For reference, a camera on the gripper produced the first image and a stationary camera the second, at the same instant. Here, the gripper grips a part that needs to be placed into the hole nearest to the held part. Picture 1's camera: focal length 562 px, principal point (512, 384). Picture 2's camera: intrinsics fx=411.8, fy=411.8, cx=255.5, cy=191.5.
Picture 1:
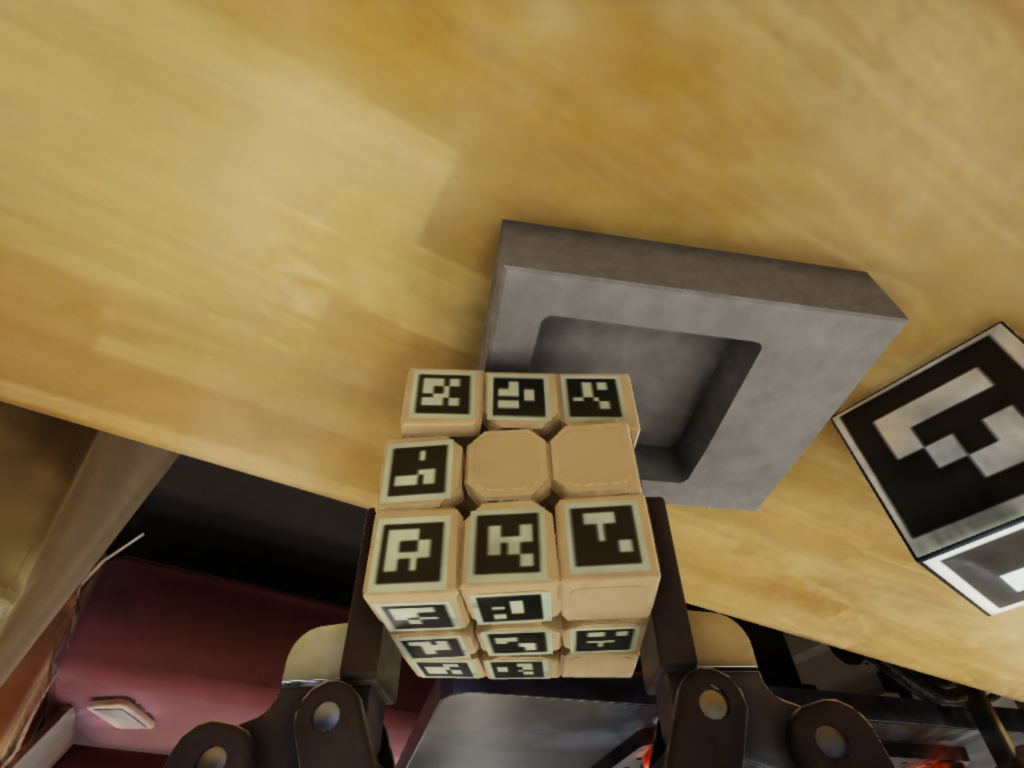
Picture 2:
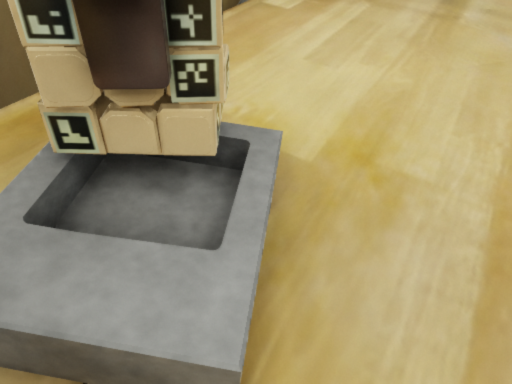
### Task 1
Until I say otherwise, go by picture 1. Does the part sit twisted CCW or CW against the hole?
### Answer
It sits twisted 6.6° CCW.
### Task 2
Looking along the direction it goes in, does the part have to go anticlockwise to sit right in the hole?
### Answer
No
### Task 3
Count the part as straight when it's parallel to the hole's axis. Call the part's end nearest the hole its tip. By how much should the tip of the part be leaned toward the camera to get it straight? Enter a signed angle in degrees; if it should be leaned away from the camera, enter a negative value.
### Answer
-3.6°
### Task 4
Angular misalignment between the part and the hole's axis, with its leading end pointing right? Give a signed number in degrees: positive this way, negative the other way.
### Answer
1.2
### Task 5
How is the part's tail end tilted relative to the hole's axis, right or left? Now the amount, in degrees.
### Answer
left, 1.2°
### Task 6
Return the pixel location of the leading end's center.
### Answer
(516, 437)
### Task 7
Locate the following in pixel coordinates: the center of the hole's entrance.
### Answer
(624, 411)
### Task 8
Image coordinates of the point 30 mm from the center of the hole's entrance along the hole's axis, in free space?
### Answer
(645, 498)
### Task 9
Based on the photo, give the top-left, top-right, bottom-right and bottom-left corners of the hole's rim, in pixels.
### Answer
(542, 314), (772, 342), (685, 483), (503, 468)
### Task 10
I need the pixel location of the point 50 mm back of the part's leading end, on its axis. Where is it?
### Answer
(522, 613)
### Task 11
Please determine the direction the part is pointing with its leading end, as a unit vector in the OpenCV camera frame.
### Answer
[-0.02, -0.73, 0.69]
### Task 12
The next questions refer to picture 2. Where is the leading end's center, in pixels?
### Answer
(151, 115)
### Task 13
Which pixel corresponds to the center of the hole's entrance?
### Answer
(152, 175)
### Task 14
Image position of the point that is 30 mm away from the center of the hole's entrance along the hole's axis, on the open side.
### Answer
(144, 97)
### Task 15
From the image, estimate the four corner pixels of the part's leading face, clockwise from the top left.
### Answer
(103, 81), (229, 85), (216, 161), (51, 155)
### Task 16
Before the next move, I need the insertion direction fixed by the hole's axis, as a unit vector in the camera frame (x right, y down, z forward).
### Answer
[-0.09, 0.75, 0.65]
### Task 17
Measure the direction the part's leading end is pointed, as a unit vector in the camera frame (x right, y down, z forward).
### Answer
[-0.02, 0.76, 0.65]
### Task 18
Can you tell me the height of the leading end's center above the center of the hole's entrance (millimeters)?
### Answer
4.6 mm
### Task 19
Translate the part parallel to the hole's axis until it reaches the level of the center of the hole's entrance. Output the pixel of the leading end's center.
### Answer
(152, 125)
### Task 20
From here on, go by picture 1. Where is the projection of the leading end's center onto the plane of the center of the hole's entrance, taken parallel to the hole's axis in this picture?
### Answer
(516, 425)
